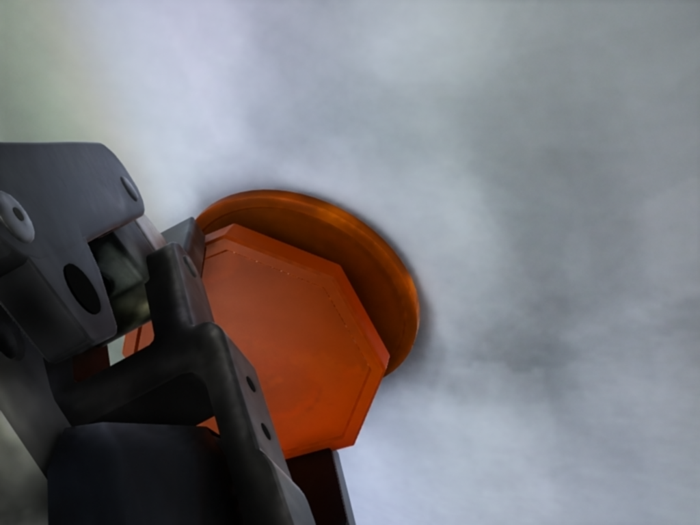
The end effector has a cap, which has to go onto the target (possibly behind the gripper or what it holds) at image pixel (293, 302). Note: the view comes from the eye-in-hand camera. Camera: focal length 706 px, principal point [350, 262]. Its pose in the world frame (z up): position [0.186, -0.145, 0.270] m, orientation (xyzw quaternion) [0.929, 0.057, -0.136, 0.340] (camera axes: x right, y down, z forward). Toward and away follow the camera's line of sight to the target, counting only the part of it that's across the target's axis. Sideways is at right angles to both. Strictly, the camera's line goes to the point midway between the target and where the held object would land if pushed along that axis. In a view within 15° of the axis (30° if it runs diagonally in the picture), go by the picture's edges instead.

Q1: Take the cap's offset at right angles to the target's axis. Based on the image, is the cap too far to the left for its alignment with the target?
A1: Yes
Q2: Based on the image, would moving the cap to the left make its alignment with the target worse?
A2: Yes
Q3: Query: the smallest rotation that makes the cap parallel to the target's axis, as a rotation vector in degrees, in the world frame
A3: [13, -5, 0]
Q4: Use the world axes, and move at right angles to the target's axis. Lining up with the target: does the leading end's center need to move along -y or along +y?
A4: +y
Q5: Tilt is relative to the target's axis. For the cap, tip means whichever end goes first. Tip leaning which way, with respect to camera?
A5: Away from the camera.
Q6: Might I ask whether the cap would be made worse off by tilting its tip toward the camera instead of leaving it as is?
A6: No
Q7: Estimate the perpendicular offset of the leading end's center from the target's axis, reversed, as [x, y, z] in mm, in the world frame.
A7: [5.0, 4.9, 0.0]
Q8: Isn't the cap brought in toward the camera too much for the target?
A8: No
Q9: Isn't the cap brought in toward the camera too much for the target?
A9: No
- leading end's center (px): [257, 346]
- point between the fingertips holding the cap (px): [234, 354]
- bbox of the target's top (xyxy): [178, 196, 417, 389]
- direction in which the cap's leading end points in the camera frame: [0.20, -0.45, 0.87]
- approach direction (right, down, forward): [0.29, -0.62, 0.73]
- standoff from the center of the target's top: 13.3 mm
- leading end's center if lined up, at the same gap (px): [274, 337]
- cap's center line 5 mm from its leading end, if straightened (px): [249, 360]
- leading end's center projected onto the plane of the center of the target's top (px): [276, 311]
